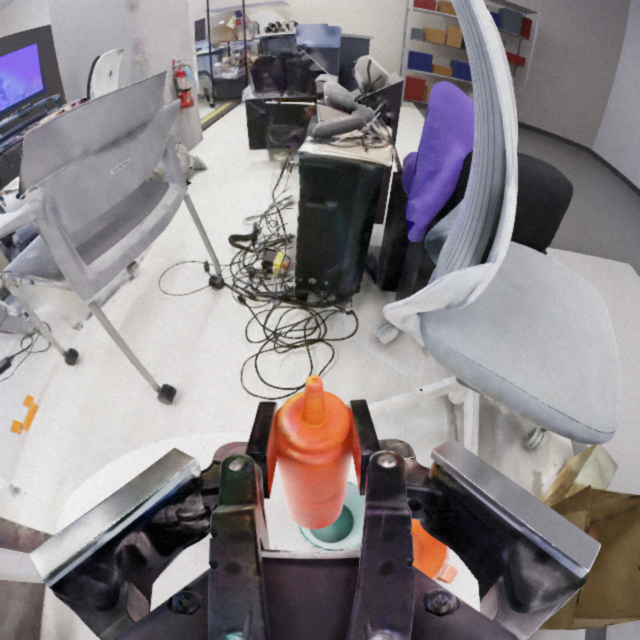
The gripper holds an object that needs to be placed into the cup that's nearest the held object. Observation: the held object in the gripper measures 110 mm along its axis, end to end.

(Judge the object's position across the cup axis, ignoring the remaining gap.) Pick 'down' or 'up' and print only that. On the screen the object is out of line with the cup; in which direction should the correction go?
down

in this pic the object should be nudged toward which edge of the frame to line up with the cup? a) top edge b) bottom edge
b

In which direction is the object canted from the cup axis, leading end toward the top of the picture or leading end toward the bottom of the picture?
Down
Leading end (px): [314, 503]
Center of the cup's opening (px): [336, 514]
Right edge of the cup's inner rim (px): [373, 513]
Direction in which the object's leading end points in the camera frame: [-0.03, 0.77, 0.64]
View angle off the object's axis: 18°
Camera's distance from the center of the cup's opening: 21.2 cm

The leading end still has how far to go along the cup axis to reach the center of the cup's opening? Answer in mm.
Unclear when looking along the axis: about 0 to 12 mm. A side view would help.
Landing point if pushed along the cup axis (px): [314, 504]
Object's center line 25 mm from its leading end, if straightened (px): [314, 497]
